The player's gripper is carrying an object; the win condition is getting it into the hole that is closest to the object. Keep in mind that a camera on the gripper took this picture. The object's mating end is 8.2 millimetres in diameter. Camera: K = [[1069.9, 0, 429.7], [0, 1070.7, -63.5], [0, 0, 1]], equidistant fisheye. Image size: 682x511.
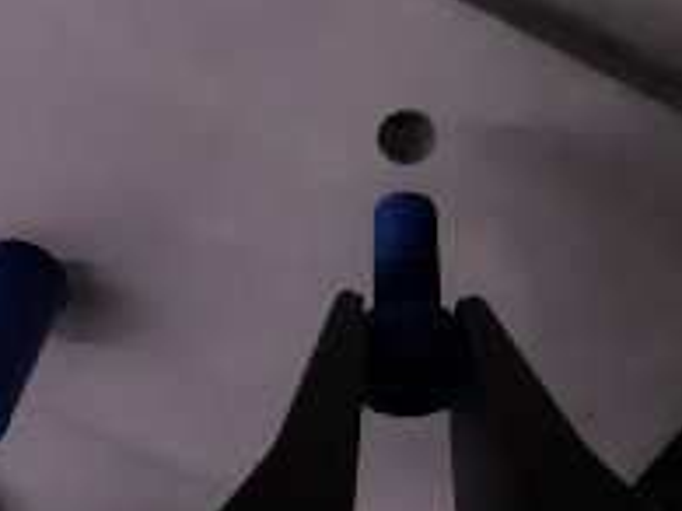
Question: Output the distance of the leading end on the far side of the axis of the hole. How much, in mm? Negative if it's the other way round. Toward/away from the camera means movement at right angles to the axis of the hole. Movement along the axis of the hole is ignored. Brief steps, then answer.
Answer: Leading end at (405, 210), hole at (407, 138)
Gap along the axis ≈ 28.2 mm
Pushed straight in, it lands at (402, 118)
Its miss has a component of 19.7 px to the near side
Scale that way ≈ 5.85 px/mm
Offset = 19.7 / 5.85 = 3.4 mm
So: -3.4

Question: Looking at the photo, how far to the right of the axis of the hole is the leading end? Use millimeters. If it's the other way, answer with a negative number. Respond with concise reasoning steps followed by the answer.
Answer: Leading end at (405, 210), hole at (407, 138)
Gap along the axis ≈ 28.2 mm
Pushed straight in, it lands at (402, 118)
Its miss has a component of 4.1 px left
Scale that way ≈ 6.51 px/mm
Offset = 4.1 / 6.51 = 0.6 mm
So: -0.6

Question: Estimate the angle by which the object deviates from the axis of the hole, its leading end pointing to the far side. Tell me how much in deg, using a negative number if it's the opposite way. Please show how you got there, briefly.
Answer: If it were straight, the object would be seen about 30° from end-on
It's seen about 45° from end-on
Its tail end leans 45 - 30 = 15° to the far side, so its leading end points to the near side
So: -15

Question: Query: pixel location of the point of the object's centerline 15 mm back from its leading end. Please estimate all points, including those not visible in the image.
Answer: (406, 298)

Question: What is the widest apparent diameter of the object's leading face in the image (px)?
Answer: 63

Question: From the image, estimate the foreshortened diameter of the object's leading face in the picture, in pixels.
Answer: 44

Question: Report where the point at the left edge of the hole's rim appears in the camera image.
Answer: (378, 138)

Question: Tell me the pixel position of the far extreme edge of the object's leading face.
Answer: (406, 232)

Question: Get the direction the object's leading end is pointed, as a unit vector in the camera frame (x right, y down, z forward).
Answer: [-0.02, -0.50, 0.86]

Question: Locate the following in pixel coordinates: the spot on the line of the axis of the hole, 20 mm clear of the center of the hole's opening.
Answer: (409, 201)

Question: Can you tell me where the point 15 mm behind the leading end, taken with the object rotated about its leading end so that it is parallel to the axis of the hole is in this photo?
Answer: (407, 274)

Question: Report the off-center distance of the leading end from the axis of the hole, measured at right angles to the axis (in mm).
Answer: 3.4
